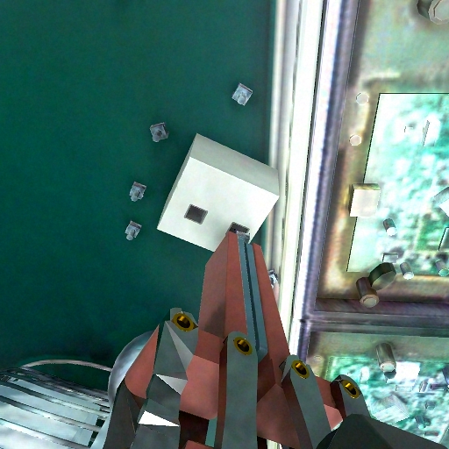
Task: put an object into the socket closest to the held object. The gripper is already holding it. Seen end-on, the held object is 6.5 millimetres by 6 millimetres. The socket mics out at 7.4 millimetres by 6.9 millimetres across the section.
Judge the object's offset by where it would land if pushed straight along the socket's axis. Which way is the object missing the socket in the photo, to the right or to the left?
It's missing it to the right.
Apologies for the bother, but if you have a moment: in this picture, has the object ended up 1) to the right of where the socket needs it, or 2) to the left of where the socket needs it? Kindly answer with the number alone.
1
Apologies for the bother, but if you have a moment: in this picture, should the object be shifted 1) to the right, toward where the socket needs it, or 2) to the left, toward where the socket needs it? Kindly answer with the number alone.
2
